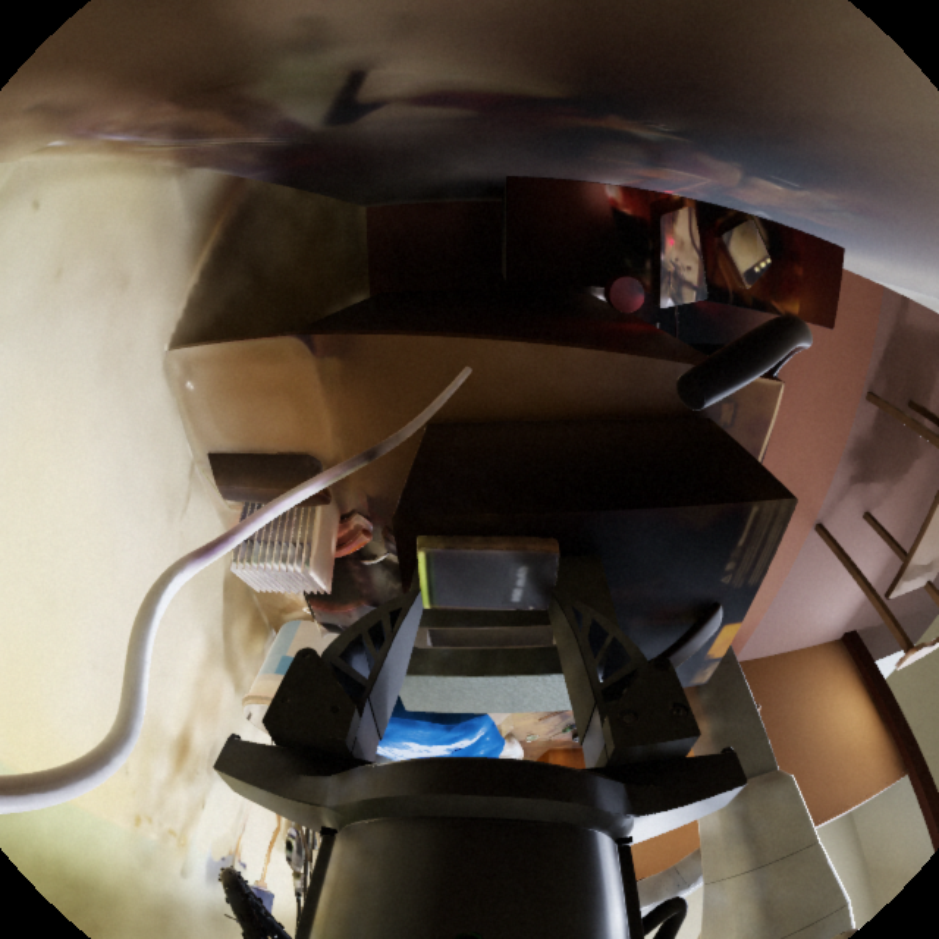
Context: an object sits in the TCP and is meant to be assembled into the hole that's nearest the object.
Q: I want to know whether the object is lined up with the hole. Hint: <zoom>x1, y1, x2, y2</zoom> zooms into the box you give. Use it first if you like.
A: <zoom>390, 470, 650, 730</zoom>
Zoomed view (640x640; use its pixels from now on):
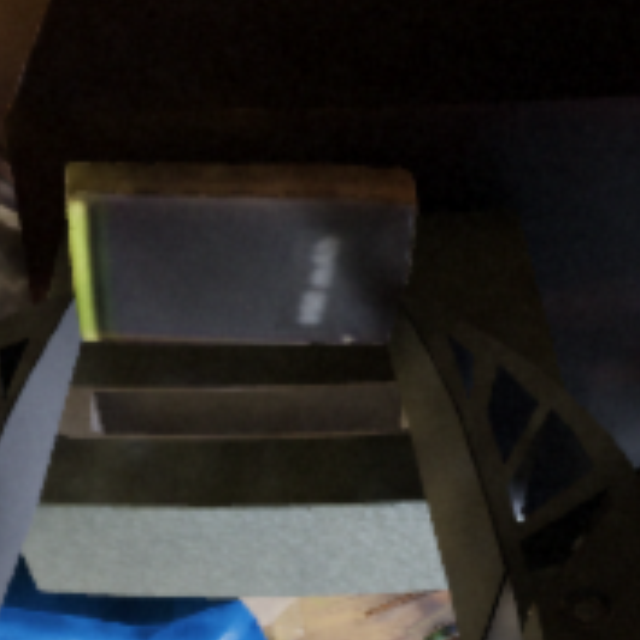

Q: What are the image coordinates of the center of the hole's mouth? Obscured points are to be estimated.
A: (248, 412)

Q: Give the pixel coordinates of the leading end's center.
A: (240, 336)

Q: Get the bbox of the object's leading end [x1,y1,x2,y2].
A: [101, 321, 391, 349]

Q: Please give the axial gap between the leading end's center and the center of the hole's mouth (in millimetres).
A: 20.7 mm

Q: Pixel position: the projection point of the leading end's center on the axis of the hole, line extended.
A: (242, 343)

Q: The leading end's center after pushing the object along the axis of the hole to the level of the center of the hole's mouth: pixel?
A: (245, 405)

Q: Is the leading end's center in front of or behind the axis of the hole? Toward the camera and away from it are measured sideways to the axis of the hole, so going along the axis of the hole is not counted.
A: behind

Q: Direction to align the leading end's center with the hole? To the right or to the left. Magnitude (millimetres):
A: right, 0.3 mm

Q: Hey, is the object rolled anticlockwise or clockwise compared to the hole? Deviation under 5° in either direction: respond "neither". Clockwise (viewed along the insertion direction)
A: neither

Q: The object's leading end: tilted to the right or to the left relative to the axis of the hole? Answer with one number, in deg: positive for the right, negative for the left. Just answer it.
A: -1

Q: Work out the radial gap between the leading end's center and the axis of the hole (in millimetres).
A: 1.9 mm
